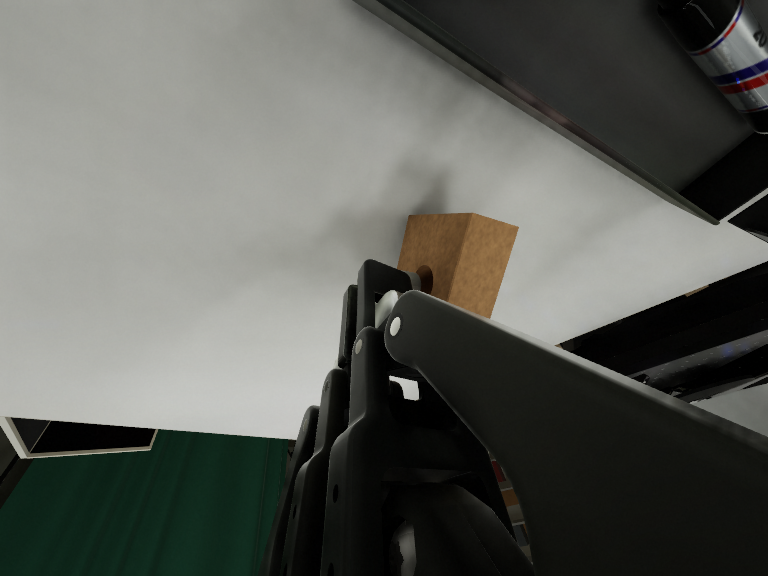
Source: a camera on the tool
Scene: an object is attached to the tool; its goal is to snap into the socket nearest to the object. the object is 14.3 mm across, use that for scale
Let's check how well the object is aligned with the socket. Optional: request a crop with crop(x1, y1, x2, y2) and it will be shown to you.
crop(380, 240, 480, 340)
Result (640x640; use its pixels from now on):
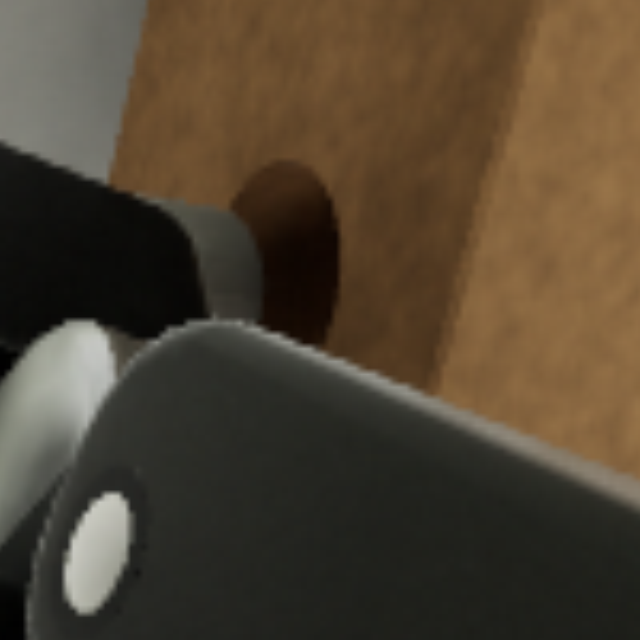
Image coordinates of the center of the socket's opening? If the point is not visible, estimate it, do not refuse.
[268, 282]
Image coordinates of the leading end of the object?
[202, 296]
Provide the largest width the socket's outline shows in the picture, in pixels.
249
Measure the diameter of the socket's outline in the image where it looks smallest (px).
130
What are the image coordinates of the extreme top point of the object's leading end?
[215, 206]
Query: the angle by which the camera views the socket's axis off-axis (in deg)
58.8
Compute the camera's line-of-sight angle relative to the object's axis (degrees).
48.6
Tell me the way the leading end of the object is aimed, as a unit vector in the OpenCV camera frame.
[0.82, 0.09, 0.57]
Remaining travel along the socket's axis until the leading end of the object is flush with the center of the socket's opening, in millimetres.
3.7 mm
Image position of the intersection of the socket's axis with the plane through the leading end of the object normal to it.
[227, 276]
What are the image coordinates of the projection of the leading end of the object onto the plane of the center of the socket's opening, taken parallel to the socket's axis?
[242, 301]
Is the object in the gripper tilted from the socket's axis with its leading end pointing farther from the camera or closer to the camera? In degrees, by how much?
12.5° farther
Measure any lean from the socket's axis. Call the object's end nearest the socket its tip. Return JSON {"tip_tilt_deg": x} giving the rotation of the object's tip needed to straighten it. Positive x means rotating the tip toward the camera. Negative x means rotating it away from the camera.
{"tip_tilt_deg": 12.5}
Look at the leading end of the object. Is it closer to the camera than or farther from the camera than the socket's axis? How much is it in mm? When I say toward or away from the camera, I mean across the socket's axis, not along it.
3.4 mm farther
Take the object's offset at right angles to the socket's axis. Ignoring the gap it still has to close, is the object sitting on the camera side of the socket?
No
